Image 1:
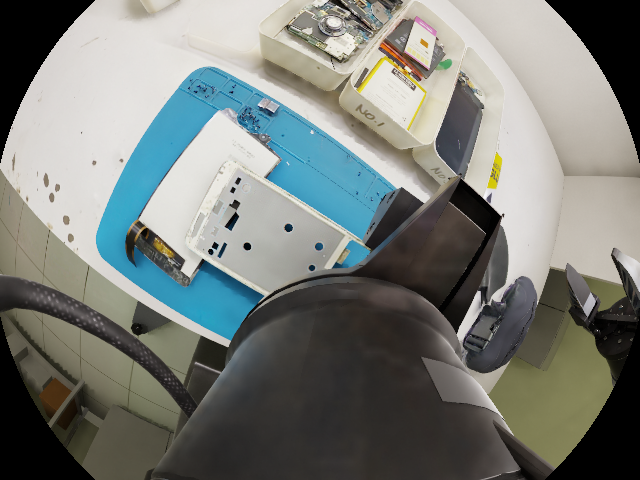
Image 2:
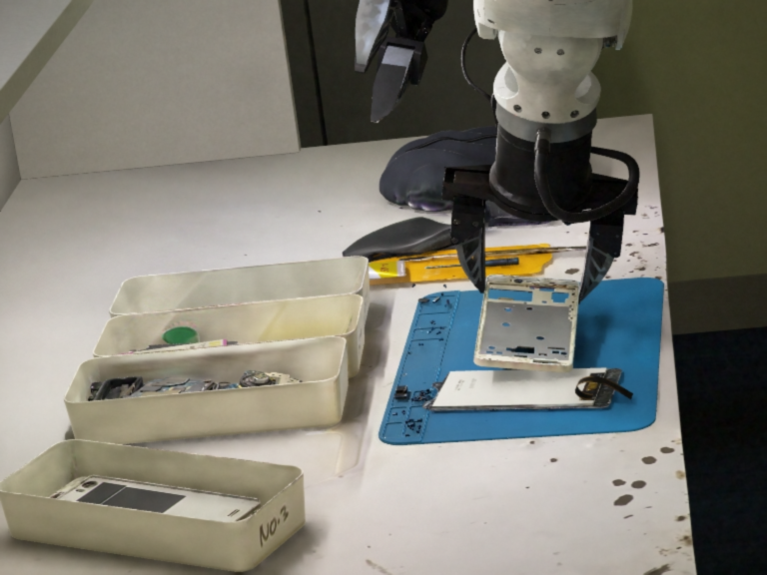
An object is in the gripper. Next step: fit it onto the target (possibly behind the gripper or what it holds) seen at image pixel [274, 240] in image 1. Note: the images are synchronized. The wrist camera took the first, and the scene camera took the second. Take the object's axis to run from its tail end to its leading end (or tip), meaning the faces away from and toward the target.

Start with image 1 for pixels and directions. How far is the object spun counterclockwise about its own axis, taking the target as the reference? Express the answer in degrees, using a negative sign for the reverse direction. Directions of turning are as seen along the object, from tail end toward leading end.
1
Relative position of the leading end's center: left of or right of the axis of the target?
right
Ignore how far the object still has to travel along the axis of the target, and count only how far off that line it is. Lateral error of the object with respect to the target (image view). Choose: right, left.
Right
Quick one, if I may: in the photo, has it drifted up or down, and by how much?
Down, 6.6 mm
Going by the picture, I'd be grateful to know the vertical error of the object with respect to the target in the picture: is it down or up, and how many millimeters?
Down, 6.6 mm
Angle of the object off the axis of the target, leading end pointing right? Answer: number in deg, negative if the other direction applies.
9
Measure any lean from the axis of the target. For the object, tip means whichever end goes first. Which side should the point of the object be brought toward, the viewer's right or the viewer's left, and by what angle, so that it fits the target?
The viewer's left, 9°
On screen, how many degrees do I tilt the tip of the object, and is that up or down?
5°, down
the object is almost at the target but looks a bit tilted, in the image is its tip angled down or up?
its tip is angled up.
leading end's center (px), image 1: (288, 253)
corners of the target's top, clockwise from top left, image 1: (202, 60), (444, 233), (349, 383), (91, 249)
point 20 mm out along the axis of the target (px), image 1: (276, 244)
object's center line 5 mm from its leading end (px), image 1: (287, 255)
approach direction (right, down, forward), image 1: [-0.26, -0.13, 0.96]
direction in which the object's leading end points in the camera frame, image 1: [-0.10, -0.22, 0.97]
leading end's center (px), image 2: (528, 325)
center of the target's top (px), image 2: (528, 355)
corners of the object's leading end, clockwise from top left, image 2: (486, 279), (580, 286), (573, 373), (473, 366)
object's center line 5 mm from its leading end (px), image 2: (528, 319)
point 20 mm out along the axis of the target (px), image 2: (526, 331)
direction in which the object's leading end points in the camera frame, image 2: [-0.03, 0.90, 0.44]
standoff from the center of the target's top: 20.7 mm
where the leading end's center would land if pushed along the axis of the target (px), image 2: (531, 349)
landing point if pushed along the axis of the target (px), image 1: (284, 248)
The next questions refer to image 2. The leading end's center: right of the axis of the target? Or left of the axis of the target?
right
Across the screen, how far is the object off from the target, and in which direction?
2.2 mm to the right
